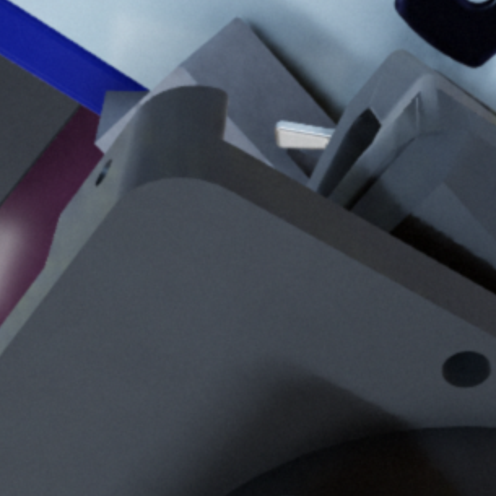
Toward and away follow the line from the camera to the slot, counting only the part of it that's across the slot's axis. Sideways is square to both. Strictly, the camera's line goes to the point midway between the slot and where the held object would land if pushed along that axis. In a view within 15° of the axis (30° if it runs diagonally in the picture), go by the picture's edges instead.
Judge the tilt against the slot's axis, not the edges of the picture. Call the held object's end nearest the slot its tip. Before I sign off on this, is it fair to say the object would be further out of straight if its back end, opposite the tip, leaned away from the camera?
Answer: No

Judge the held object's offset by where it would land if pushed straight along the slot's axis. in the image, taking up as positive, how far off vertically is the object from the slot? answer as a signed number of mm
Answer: +4 mm

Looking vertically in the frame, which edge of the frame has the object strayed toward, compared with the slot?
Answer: The top edge

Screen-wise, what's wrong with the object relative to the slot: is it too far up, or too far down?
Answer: It's too far up on the screen.

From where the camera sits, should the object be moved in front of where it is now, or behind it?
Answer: behind

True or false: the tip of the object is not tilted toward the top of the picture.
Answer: True

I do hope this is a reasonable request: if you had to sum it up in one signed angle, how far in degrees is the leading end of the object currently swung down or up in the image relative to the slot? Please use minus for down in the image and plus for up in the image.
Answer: -2.6°

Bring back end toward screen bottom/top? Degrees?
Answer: Toward screen bottom, 2.6°
